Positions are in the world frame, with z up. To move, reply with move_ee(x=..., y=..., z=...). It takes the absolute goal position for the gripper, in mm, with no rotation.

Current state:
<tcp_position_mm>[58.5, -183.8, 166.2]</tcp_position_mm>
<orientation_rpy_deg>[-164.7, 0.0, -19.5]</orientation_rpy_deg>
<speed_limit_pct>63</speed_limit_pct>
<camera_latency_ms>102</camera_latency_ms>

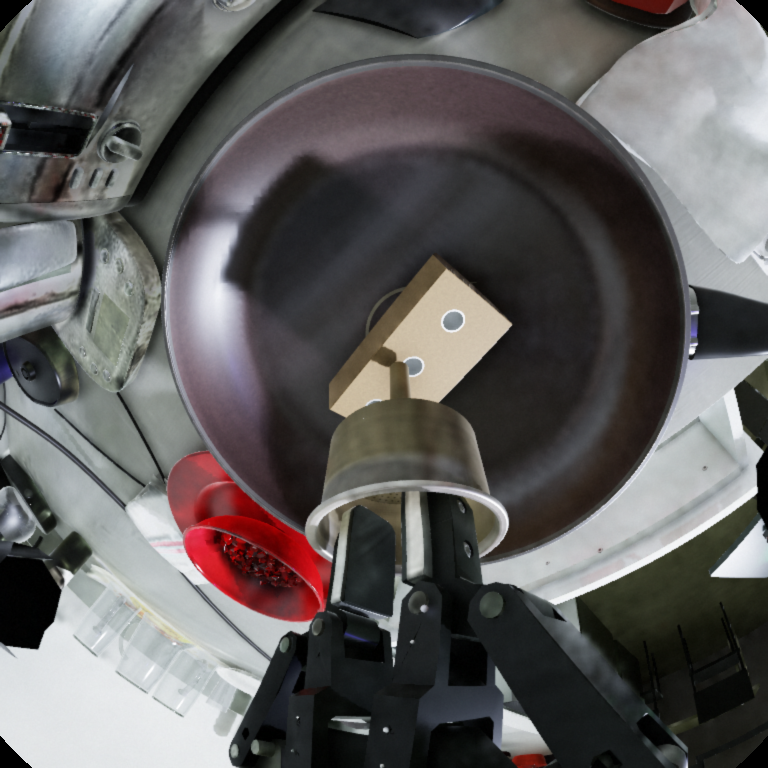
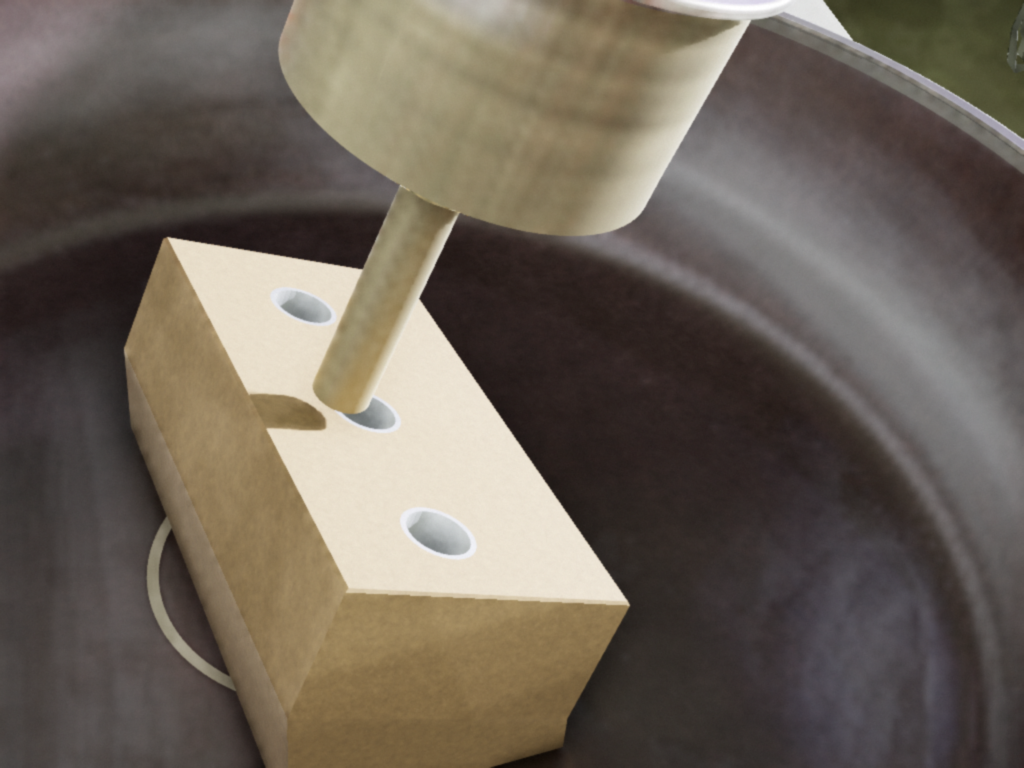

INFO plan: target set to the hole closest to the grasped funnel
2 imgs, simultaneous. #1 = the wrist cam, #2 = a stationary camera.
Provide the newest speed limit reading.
63%
